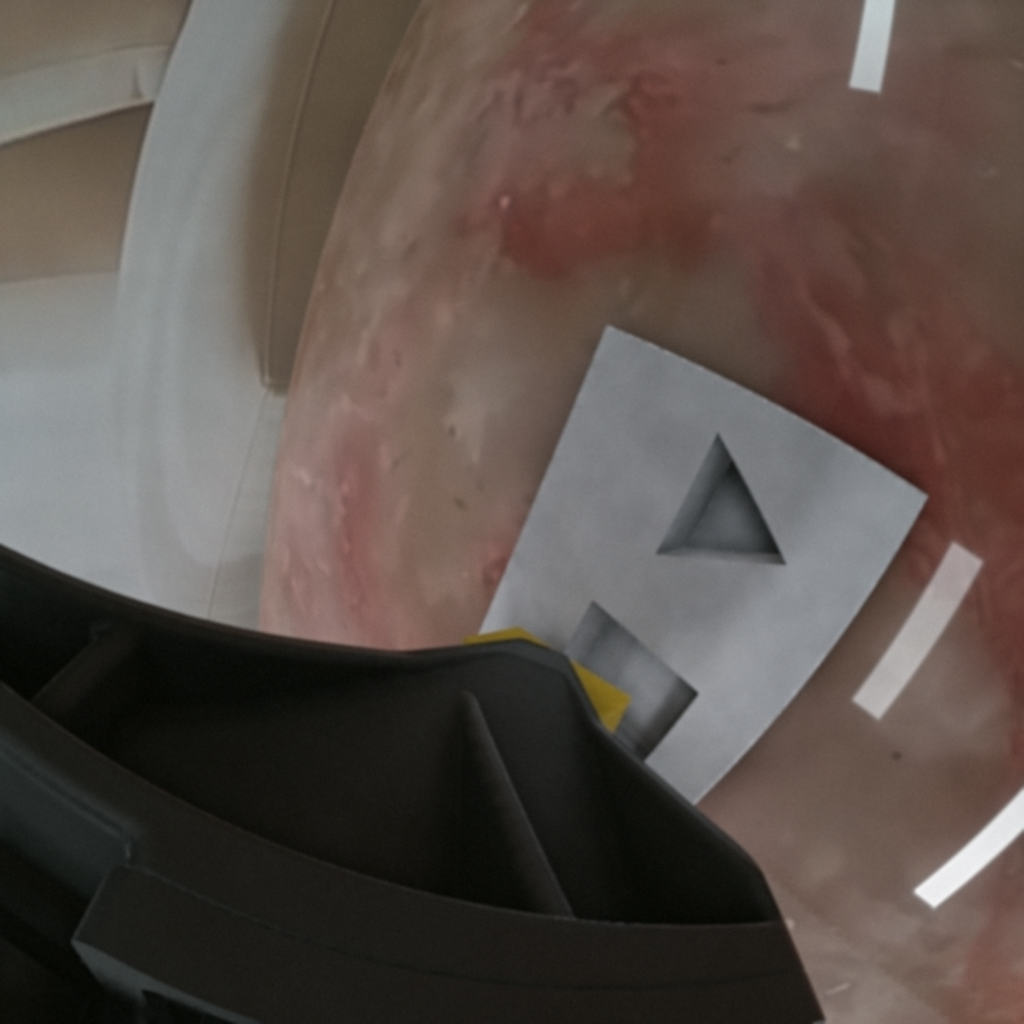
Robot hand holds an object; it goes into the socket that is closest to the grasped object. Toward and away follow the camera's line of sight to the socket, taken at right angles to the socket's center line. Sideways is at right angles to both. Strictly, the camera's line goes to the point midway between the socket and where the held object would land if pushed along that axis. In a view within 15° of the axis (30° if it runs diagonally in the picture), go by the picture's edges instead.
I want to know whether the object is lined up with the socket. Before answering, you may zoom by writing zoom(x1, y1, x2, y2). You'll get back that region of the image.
zoom(390, 550, 720, 880)
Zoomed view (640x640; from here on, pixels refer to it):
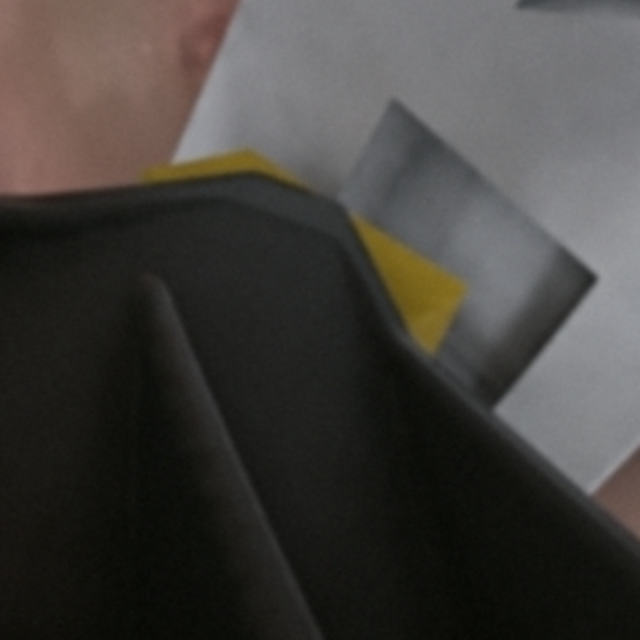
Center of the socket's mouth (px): [427, 281]
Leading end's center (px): [303, 324]
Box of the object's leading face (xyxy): [168, 146, 469, 493]
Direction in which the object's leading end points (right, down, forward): [0.59, 0.06, 0.80]
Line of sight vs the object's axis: 37°
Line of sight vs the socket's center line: 41°
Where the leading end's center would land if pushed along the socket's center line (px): [373, 290]
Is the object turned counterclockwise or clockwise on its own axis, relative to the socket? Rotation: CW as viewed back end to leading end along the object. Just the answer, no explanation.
Counterclockwise
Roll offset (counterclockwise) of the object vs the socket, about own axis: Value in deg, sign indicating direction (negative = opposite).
10
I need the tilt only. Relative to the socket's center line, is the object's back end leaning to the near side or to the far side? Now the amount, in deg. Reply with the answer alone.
Near side, 11°
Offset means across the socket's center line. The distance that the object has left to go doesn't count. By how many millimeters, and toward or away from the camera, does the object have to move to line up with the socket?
8.8 mm toward the camera.
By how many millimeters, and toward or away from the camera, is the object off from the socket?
8.8 mm away from the camera.
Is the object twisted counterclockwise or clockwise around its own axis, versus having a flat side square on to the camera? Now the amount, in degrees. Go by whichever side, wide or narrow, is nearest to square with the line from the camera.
Counterclockwise, 33°
